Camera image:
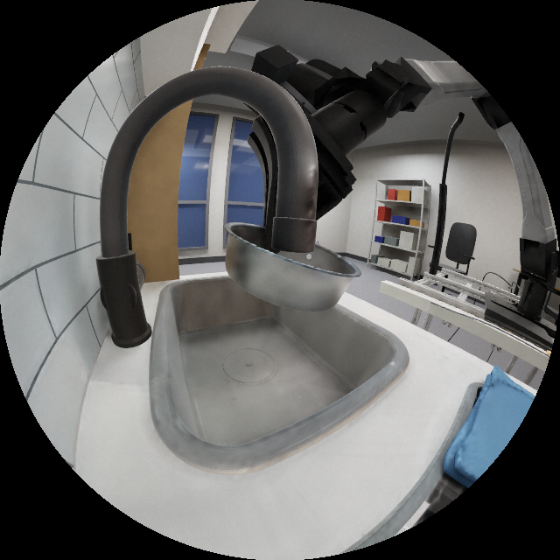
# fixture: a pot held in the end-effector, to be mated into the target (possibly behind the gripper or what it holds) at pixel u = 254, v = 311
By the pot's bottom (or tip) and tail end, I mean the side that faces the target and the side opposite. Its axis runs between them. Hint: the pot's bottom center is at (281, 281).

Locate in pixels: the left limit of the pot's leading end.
(227, 265)

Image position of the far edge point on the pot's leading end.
(280, 264)

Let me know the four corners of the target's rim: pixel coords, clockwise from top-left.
(166, 282), (274, 272), (409, 347), (179, 462)

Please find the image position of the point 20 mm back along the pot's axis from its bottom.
(290, 256)

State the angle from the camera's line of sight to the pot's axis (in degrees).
70 degrees

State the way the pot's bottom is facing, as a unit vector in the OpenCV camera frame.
[-0.31, 0.88, 0.35]

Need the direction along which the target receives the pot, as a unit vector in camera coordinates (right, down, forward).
[-0.07, 0.95, 0.30]

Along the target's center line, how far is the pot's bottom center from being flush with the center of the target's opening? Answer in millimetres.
37.4 mm

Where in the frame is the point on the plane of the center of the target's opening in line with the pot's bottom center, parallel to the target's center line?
(278, 324)

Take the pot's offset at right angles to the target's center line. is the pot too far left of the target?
no

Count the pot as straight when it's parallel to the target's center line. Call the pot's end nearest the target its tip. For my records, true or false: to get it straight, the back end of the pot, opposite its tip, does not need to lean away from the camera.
False

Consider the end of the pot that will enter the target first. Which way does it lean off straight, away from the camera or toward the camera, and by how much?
Away from the camera, 4°

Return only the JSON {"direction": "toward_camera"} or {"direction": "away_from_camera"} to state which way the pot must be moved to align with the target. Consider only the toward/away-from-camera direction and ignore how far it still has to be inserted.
{"direction": "away_from_camera"}

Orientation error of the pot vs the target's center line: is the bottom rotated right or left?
left

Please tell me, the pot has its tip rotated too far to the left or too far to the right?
Too far to the left.
